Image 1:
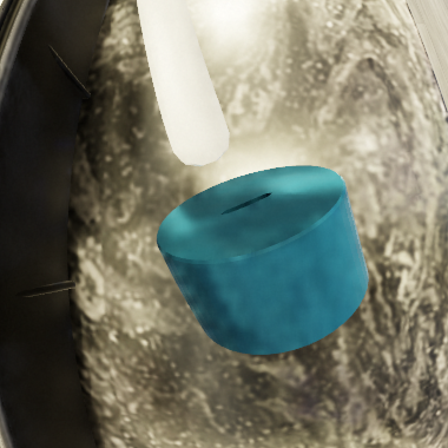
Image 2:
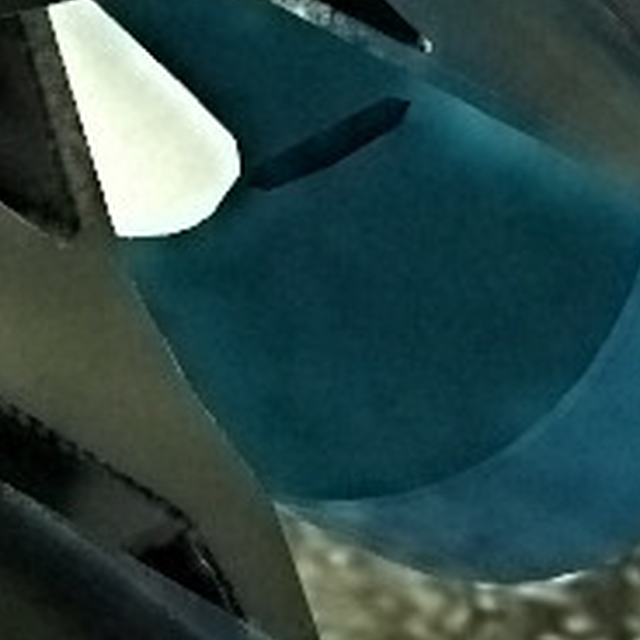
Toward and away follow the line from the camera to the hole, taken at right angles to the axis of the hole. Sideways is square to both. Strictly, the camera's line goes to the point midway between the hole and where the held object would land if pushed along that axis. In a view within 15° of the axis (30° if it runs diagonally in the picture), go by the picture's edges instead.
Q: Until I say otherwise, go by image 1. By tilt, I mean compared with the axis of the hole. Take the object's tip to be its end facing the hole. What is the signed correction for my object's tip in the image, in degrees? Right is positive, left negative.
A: -4°

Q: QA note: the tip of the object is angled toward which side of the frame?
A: Right

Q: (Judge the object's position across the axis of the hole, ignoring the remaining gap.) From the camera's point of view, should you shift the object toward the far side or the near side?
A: The far side

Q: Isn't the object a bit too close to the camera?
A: Yes

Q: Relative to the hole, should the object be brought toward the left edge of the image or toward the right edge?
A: It should be brought toward the right edge.

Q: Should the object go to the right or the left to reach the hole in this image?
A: The right

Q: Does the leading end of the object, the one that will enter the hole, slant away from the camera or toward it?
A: toward

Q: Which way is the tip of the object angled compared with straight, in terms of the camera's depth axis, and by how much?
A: Toward the camera, 14°

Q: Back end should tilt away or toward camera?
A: toward
